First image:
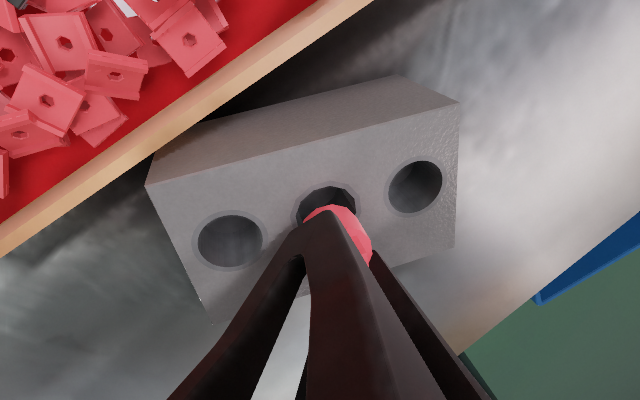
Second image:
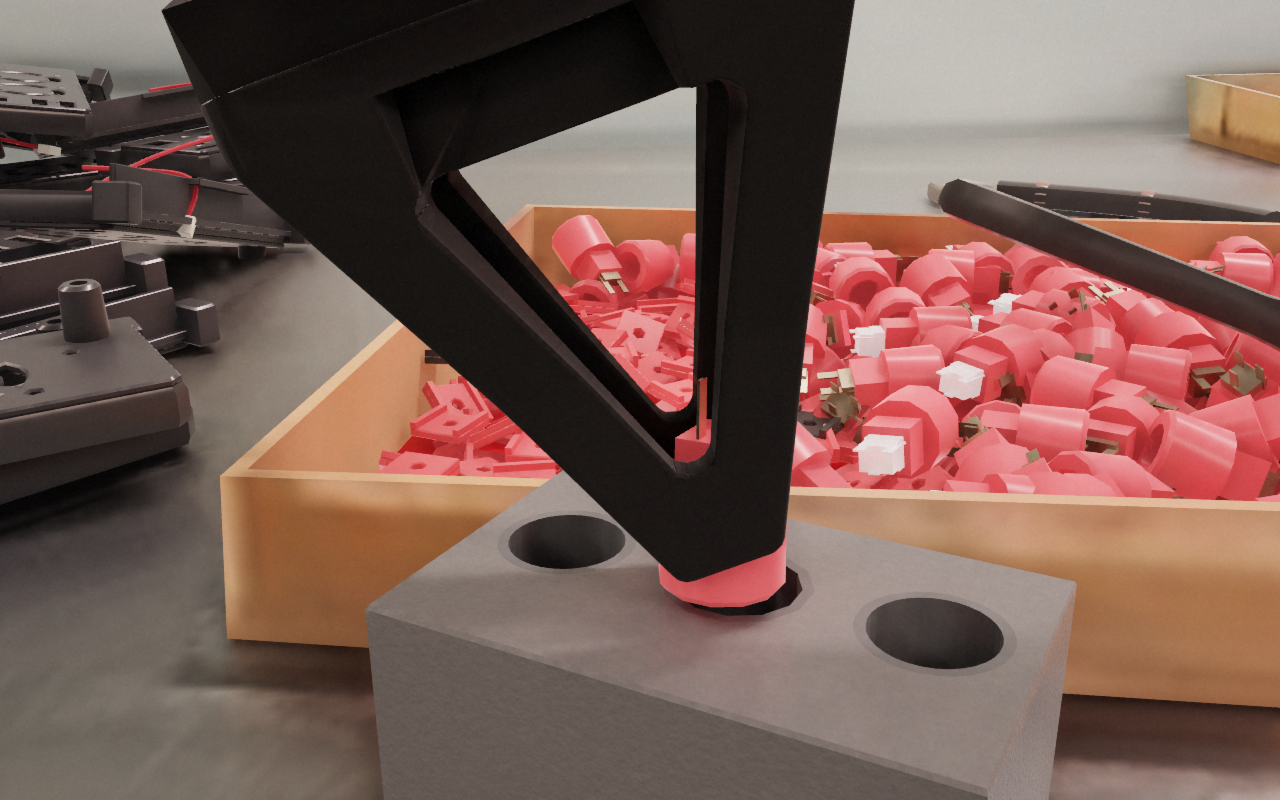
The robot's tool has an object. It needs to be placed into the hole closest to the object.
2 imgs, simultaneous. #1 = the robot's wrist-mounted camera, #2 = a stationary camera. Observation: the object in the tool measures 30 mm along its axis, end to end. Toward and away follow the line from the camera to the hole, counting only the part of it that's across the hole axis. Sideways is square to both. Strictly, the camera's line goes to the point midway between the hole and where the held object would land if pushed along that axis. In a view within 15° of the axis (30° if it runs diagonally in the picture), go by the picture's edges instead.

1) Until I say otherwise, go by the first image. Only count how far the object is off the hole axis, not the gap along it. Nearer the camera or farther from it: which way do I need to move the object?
Nearer the camera.
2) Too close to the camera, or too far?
Too far.
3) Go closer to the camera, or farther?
Closer.
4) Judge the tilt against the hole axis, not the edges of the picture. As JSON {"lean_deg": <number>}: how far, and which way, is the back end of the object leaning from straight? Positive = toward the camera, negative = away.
{"lean_deg": 5}
